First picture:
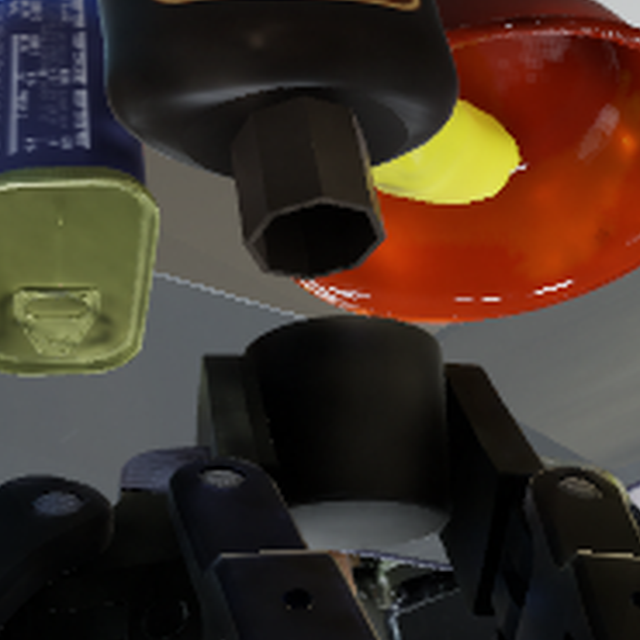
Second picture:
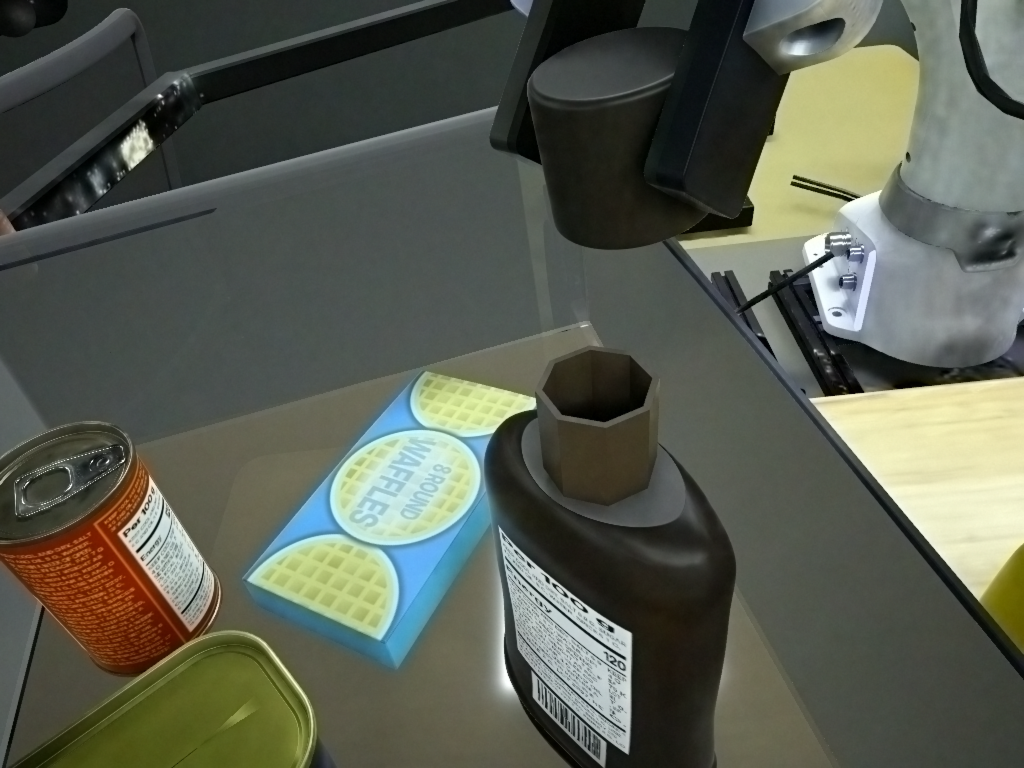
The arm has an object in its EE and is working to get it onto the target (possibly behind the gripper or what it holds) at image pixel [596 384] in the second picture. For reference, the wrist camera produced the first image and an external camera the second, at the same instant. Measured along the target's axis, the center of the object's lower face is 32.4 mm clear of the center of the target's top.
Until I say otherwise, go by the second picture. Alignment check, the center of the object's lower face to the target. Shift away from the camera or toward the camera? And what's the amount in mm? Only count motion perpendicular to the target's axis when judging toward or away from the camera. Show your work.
The second picture: leading end at [634, 203], target at [596, 384]
The first picture: leading end at [341, 356], target at [316, 241]
Let g be the gap along the axis, d the offset away from the second picture's camera, and s the offset to the right in the second picture
s ≈ 7.7 mm
In the second picture it looks 33.3 mm out along the axis: 0.74 g + 0.67 d - 0.02 s = 33.3
In the first picture it looks 17.6 mm out along the axis: 0.82 g - 0.51 d - 0.25 s = 17.6
Solving: g = 32.5 mm, d = 14.0 mm
Final answer: 14.0 mm toward
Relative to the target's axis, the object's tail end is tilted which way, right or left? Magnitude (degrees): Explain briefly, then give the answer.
Leading end at [634, 203]
20 mm back along its center line: [617, 100]
If it were straight, that would be at [634, 96]
The difference has a component of 17.0 px left
At about 6.01 px/mm, that's 17.0 / 6.01 = 2.8 mm
Its tail end leans asin(2.8 / 20) = 8° that way, so its leading end points right
Final answer: 8° left
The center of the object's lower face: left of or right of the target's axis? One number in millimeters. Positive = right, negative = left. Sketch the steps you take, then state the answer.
Leading end at [634, 203], target at [596, 384]
Gap along the axis ≈ 32.4 mm
Pushed straight on, it lands at [633, 339]
Its miss has a component of 37.4 px right
Scale that way ≈ 4.84 px/mm
Offset = 37.4 / 4.84 = 7.7 mm
Final answer: 7.7
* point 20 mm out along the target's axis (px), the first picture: [332, 339]
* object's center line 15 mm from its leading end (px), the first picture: [345, 451]
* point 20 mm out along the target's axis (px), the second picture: [593, 303]
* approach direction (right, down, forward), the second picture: [0.10, 0.74, 0.66]
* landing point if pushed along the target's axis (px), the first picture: [311, 186]
